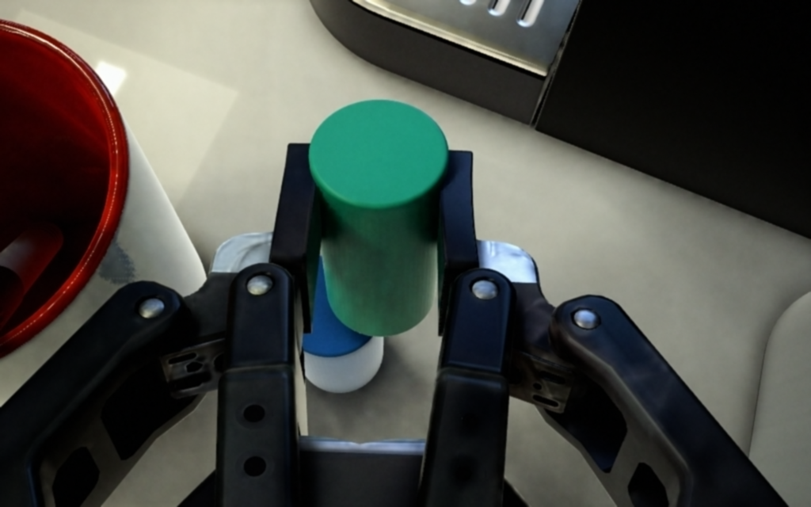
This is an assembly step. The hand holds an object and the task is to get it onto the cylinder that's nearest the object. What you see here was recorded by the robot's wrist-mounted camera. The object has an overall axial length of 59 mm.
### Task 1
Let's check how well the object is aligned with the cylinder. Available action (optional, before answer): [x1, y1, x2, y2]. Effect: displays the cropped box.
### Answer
[240, 120, 610, 490]
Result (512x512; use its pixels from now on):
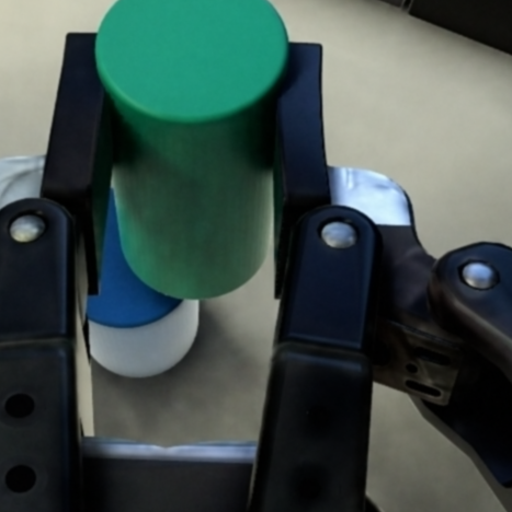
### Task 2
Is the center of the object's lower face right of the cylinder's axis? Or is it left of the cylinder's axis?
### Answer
right
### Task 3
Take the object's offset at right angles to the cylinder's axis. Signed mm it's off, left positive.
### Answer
-14.3 mm
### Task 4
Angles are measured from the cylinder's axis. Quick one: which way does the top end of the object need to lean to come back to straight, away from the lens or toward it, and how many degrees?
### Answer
Toward the lens, 13°
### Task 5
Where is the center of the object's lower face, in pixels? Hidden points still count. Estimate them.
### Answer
[195, 234]
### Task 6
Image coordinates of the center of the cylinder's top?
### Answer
[125, 254]
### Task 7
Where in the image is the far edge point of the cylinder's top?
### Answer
[117, 184]
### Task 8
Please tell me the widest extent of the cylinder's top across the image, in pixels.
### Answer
149 px
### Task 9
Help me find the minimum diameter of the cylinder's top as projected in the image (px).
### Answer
140 px
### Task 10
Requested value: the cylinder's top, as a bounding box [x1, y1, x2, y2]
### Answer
[51, 184, 199, 327]
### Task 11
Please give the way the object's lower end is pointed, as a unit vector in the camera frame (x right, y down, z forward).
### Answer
[-0.01, 0.53, 0.85]
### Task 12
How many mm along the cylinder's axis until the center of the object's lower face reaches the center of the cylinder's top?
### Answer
5.9 mm
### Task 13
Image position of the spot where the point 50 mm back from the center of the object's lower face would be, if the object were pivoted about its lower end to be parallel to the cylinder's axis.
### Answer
[194, 141]
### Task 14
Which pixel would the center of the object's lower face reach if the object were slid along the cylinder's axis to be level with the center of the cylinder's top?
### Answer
[196, 242]
